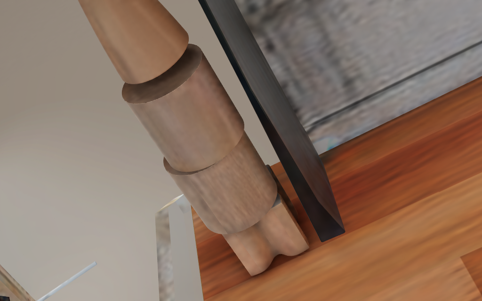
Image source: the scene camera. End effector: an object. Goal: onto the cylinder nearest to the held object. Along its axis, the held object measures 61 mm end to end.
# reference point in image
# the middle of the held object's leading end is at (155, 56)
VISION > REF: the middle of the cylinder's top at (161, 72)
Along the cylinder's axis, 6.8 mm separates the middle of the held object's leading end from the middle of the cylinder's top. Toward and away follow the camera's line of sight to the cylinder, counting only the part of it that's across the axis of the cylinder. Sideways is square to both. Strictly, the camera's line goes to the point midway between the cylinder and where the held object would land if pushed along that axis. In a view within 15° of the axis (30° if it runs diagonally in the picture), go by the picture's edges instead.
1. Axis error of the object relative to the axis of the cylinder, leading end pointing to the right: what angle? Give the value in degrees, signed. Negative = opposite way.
3
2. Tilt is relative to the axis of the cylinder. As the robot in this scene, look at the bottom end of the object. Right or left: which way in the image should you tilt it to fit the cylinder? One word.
left
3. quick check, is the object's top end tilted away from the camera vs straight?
no
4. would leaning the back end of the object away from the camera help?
yes
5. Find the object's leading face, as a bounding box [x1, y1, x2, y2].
[121, 29, 189, 84]
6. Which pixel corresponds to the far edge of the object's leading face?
(145, 42)
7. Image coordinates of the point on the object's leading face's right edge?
(187, 33)
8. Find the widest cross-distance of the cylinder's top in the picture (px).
92
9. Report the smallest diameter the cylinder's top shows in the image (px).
41
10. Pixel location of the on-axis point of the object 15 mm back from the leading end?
(127, 18)
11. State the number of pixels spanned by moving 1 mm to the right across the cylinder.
3.2
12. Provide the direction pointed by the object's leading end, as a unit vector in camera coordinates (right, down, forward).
[0.47, 0.66, 0.59]
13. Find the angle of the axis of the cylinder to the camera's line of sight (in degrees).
64
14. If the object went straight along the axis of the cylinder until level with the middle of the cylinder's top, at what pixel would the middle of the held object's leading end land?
(166, 73)
